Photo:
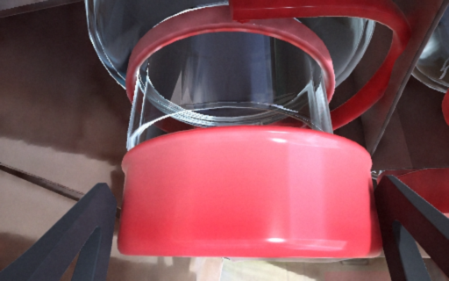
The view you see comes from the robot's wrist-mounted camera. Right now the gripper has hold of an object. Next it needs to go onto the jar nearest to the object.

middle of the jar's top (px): x=229, y=158
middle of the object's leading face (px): x=243, y=172
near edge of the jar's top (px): x=225, y=104
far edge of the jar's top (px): x=231, y=187
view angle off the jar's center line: 68°
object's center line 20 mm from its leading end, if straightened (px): x=244, y=214
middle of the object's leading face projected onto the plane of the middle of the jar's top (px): x=243, y=156
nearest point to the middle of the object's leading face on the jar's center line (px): x=229, y=173
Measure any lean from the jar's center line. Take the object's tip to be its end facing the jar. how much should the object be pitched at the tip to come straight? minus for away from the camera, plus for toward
-4°
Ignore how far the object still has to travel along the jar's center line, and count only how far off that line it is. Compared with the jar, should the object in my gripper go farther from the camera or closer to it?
It should go farther from the camera.
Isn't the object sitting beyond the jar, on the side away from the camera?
No
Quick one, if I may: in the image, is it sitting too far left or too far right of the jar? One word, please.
right
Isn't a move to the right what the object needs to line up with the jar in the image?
No
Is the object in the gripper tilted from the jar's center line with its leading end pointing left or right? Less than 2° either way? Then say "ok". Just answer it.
ok
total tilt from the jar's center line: 4°
